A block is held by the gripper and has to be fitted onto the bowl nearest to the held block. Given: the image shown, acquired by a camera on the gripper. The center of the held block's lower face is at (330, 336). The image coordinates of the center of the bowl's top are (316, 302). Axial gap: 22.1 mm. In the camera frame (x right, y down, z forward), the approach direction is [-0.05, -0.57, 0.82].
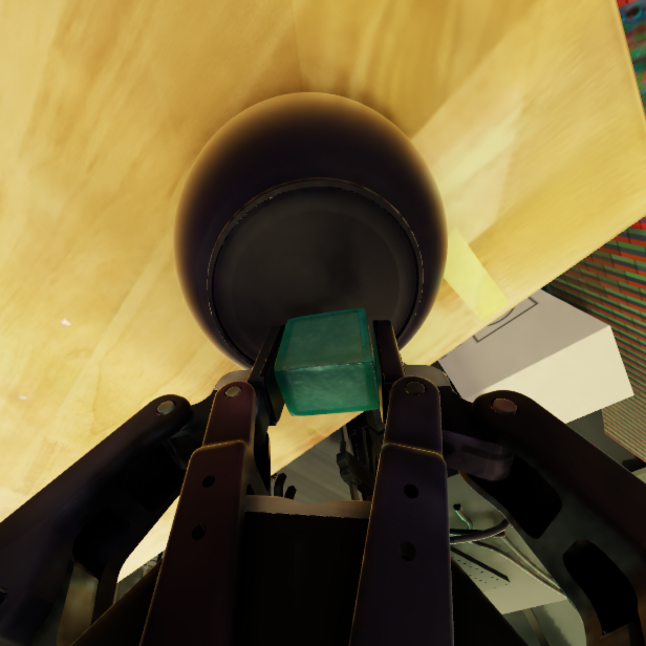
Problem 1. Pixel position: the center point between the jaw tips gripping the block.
(331, 341)

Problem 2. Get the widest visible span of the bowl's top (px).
206 px

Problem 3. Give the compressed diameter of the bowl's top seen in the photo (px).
190 px

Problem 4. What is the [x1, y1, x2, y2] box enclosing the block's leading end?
[287, 305, 371, 362]

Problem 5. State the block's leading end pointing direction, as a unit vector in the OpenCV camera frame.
[0.10, -0.58, 0.80]

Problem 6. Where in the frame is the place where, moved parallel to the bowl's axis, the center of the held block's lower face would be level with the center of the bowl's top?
(325, 312)

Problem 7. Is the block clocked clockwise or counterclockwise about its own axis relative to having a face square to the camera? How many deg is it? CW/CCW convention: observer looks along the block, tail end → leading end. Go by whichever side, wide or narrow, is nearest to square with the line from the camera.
Counterclockwise, 14°

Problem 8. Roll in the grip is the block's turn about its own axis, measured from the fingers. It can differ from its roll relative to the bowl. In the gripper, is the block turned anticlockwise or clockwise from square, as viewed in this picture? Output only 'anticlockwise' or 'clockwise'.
anticlockwise

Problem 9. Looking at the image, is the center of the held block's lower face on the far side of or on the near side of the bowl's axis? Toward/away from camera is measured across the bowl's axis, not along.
Far side

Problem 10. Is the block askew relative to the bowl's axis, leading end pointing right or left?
Right

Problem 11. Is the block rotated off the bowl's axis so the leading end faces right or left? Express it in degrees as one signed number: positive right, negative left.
9

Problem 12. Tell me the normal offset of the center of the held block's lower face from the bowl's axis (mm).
7.9 mm
